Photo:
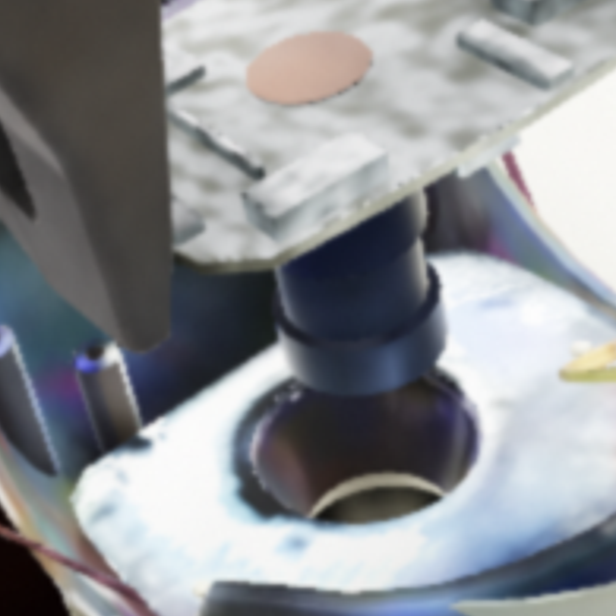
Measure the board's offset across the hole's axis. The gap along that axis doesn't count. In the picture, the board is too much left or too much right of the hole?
Too much right
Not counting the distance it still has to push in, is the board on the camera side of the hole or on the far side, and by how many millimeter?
On the camera side, 3.0 mm.
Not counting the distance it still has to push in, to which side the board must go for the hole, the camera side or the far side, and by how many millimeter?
To the far side, 3.0 mm.
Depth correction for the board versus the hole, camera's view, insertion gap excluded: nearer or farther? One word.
farther
